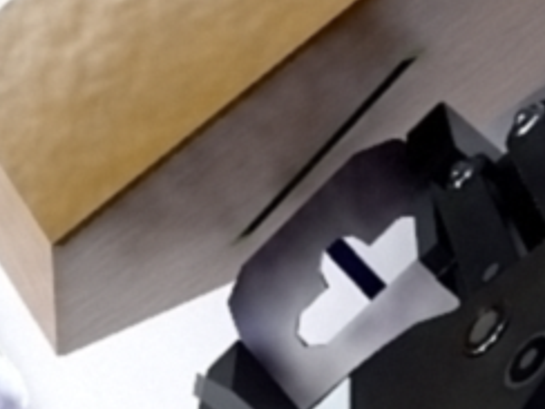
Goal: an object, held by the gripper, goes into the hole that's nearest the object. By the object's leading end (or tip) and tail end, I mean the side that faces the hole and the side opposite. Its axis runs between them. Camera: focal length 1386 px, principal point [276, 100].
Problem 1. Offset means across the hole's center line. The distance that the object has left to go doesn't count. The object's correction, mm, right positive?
7 mm

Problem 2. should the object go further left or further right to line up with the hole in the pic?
further right

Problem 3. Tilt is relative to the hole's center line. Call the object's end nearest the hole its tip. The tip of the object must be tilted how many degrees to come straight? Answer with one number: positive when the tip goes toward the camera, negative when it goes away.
-3.0°

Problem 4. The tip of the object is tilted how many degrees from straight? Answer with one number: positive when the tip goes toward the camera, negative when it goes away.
+3.0°

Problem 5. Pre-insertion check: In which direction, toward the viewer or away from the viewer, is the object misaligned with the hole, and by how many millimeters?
Away from the viewer, 8 mm

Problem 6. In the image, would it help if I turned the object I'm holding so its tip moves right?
Yes

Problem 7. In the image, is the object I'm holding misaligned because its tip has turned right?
No

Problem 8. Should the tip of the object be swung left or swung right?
It should be swung right.
